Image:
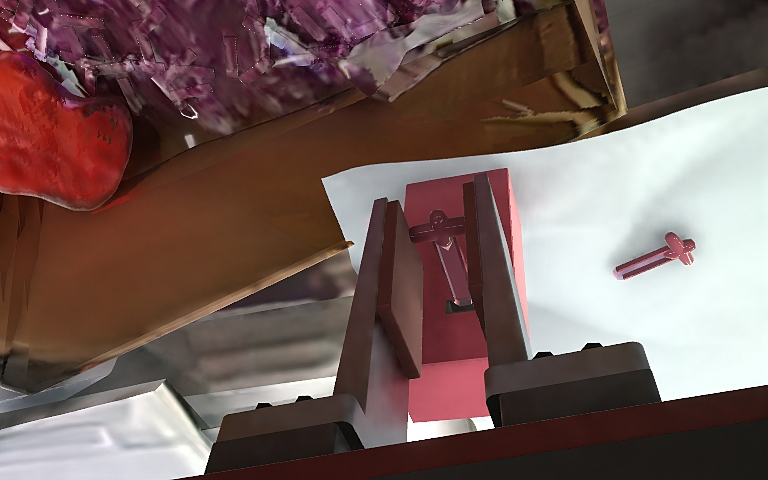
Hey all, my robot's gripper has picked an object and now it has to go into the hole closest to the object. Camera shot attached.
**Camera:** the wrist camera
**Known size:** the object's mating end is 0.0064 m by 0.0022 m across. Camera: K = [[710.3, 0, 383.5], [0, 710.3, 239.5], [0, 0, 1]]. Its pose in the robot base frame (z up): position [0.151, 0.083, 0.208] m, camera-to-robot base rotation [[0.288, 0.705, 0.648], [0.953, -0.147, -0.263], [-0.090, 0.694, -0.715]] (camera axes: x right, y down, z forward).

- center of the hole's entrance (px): (463, 304)
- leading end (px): (465, 303)
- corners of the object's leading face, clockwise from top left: (456, 302), (475, 299), (475, 303), (455, 307)
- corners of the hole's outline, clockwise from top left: (449, 301), (478, 297), (478, 308), (448, 312)
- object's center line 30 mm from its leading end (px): (436, 215)
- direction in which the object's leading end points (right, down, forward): [0.31, 0.80, 0.52]
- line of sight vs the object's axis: 52°
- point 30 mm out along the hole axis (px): (438, 229)
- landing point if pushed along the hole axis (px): (467, 308)
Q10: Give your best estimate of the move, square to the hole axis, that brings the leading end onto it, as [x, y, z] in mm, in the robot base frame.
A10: [0.0, -1.1, -1.6]
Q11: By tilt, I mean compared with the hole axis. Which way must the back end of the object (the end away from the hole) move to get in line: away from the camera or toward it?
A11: Toward it
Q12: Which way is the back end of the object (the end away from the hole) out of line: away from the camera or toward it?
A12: Away from the camera
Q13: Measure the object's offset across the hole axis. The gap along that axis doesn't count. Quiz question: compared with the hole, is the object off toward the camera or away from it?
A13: Toward it
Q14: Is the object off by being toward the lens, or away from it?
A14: Toward the lens, 2 mm.
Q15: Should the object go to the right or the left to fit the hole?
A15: It should go to the left.
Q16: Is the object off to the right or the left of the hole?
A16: It's off to the right.
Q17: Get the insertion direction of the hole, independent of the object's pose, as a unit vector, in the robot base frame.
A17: [1.00, 0.00, 0.00]
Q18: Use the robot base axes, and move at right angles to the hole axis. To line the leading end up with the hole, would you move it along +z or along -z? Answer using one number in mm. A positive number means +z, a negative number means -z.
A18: -2
